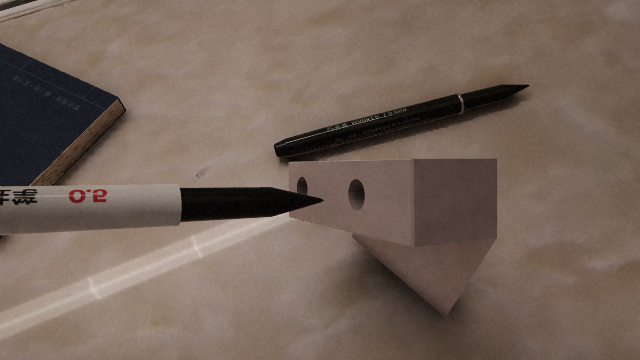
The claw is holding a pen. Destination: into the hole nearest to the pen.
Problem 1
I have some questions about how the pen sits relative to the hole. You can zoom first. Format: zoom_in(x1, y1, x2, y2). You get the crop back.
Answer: zoom_in(230, 100, 400, 270)
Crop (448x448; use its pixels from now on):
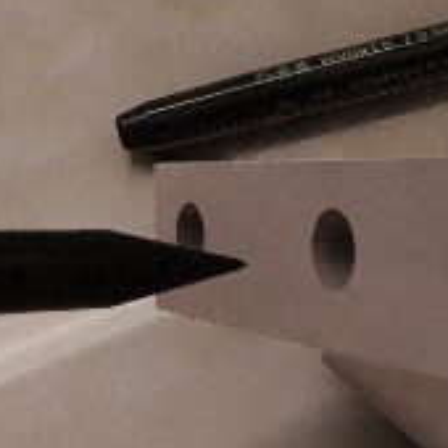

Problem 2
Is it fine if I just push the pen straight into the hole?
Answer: Not yet. Shift the pen 1.1 mm up in the image and 2.8 mm toward the camera. Then guide it straight in.

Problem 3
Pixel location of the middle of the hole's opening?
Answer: (332, 249)

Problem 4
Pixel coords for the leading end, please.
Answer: (247, 264)

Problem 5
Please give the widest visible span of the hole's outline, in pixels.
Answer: 83 px

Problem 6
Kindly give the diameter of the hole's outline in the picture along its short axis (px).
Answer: 44 px

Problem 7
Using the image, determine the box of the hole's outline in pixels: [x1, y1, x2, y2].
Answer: [311, 208, 355, 291]

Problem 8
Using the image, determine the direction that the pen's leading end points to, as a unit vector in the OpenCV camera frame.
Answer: [0.89, -0.01, 0.46]

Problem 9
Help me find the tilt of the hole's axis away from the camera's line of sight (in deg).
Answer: 58 deg

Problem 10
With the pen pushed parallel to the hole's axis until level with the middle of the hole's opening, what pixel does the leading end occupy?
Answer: (320, 260)
